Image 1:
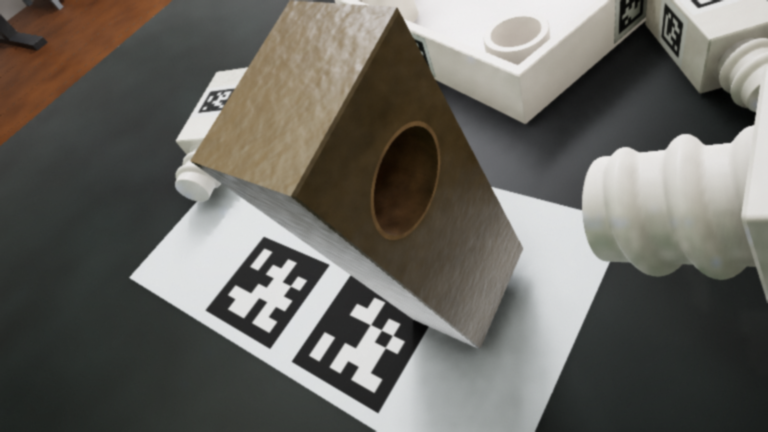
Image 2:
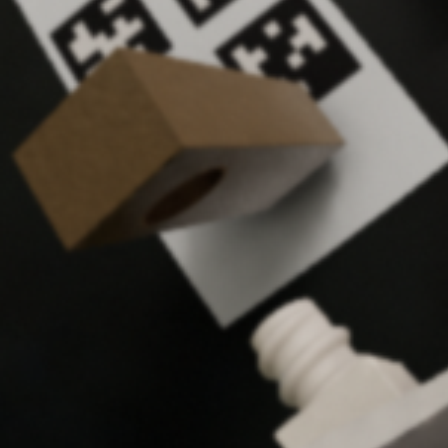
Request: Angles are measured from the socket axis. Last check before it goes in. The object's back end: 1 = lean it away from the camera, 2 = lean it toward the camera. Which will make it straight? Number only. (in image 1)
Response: 1

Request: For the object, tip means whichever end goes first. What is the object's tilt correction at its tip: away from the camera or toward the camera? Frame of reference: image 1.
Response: The tip needs 12.5° toward the camera.

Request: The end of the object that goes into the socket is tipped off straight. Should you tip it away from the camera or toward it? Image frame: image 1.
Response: toward

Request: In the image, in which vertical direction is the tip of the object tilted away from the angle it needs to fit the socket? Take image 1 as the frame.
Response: Down

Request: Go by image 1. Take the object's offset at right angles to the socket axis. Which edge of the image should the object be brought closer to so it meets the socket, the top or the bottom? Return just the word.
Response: bottom

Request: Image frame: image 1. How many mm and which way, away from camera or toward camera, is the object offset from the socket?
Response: 2 mm toward the camera.
